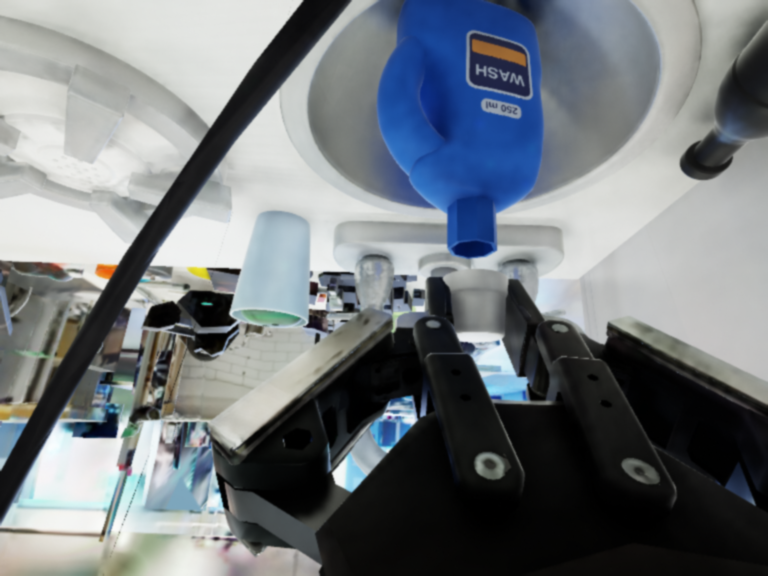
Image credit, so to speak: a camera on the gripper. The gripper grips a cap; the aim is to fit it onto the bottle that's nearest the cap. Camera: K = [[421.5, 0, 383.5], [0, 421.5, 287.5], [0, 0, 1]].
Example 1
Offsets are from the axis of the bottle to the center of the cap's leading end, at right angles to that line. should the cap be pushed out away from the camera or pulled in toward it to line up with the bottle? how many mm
pushed out away from the camera, 1.6 mm
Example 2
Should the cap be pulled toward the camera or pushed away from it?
pushed
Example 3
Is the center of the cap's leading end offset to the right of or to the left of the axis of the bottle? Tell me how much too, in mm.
right, 0.6 mm
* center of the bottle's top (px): (472, 249)
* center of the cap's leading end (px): (474, 279)
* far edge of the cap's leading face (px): (474, 289)
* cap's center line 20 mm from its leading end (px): (475, 329)
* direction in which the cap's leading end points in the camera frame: [0.05, -0.95, 0.31]
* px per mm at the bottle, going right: 2.5
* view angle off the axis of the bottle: 66°
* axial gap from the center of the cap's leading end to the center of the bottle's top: 13.6 mm
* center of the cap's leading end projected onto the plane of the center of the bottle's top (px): (473, 247)
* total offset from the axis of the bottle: 1.7 mm
